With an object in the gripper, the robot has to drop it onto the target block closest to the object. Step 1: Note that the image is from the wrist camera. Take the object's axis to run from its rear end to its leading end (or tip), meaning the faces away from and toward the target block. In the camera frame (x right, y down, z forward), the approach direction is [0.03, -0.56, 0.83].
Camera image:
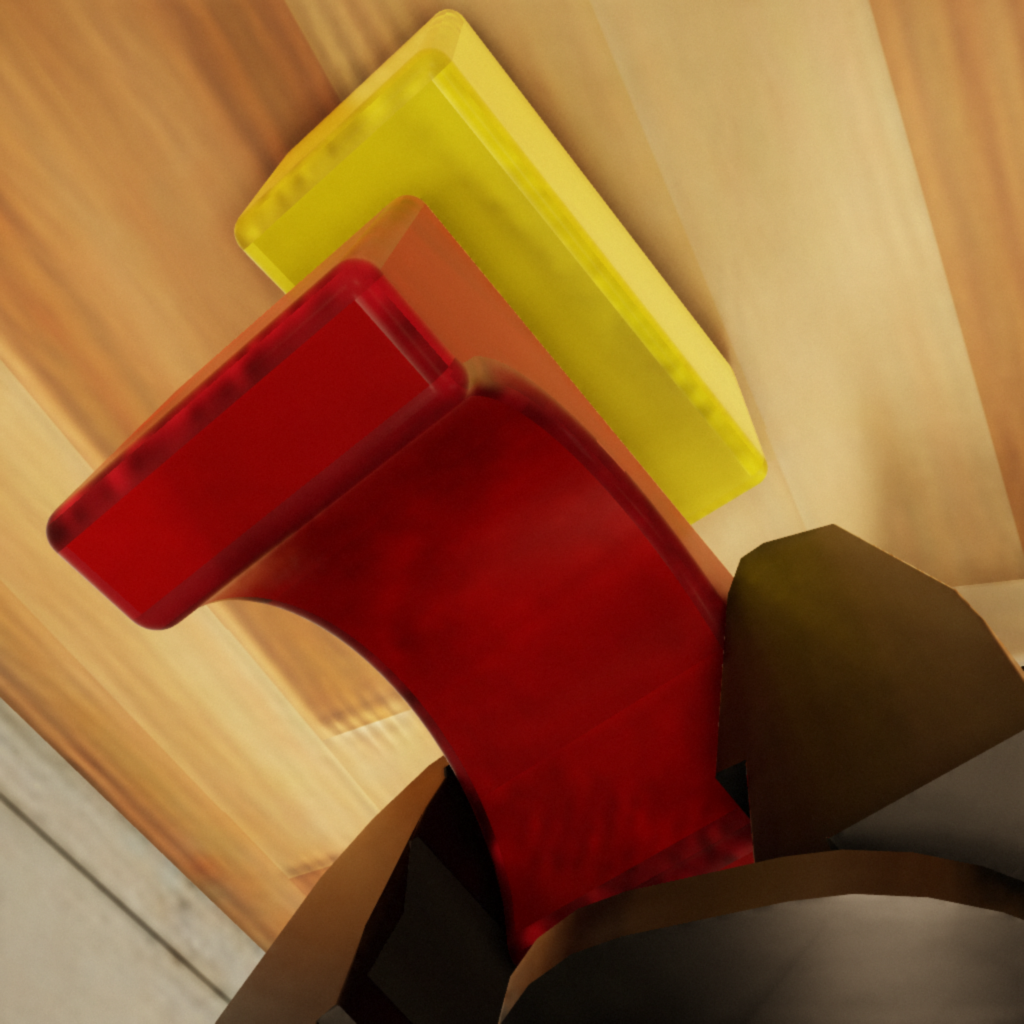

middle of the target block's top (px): (516, 366)
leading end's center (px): (503, 533)
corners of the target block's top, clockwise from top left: (222, 236), (430, 45), (774, 481), (578, 599)
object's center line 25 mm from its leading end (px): (488, 683)
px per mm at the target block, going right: 9.2
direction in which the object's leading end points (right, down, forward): [0.04, -0.42, 0.90]
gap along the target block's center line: 20 mm
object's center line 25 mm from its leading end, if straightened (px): (490, 722)
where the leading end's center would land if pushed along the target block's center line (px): (510, 431)

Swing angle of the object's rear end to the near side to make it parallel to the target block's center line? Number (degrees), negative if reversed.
-9

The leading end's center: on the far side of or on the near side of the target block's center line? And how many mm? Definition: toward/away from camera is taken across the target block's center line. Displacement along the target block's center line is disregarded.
far side, 8 mm

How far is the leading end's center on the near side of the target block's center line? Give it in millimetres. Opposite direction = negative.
-8

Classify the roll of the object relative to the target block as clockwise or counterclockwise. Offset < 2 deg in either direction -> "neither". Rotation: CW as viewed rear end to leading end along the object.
neither

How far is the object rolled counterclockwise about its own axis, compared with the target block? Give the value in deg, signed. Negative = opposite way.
0

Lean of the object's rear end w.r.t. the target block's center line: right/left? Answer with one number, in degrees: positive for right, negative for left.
-1
